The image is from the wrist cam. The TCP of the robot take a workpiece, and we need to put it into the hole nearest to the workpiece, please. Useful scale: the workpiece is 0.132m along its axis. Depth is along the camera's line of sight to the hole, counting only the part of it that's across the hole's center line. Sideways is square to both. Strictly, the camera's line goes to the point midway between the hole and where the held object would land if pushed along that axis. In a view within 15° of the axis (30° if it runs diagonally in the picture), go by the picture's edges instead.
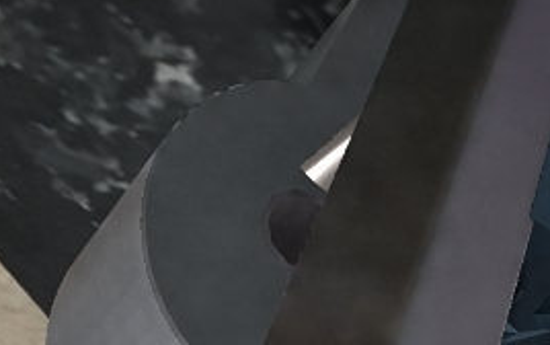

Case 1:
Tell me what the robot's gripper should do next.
Tilt the workpiece's tail end 2° left and 12° towards the camera, pivoting on its leading end. Move the workpiece 3.0 mm right and 8.5 mm away from the camera. Then slide it straight in.
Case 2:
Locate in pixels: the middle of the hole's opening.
[303, 233]
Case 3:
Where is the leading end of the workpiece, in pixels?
[319, 181]
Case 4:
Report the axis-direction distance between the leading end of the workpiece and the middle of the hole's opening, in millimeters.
22.5 mm
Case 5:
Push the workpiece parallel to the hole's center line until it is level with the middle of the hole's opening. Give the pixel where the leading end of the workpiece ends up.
[248, 258]
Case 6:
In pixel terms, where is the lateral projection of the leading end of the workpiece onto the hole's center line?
[377, 157]
